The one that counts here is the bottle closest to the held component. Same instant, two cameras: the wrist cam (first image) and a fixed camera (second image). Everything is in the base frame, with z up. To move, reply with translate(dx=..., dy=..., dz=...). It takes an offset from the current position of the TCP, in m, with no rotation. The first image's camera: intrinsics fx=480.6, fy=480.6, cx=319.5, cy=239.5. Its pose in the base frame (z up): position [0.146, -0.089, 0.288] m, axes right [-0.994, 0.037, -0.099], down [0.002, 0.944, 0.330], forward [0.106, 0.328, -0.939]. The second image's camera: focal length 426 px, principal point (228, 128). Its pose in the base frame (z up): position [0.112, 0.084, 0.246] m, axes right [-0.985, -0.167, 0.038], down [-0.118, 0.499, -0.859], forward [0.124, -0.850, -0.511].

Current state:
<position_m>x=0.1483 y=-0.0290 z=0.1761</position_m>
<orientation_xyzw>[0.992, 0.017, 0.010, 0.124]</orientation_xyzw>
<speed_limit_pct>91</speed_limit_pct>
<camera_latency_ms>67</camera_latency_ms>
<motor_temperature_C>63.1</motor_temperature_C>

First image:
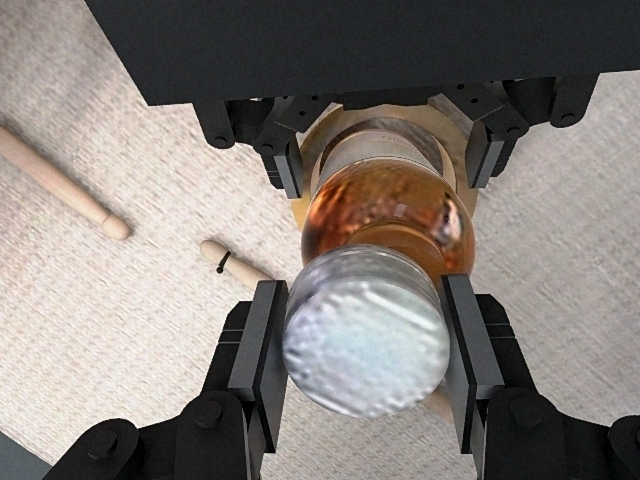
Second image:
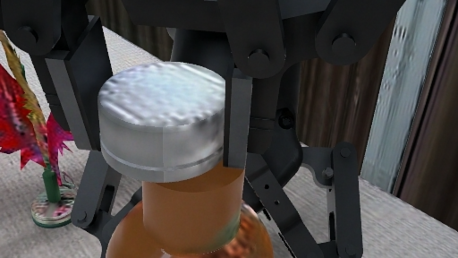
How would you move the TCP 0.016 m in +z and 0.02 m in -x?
translate(dx=-0.0200, dy=0.0000, dz=0.0160)
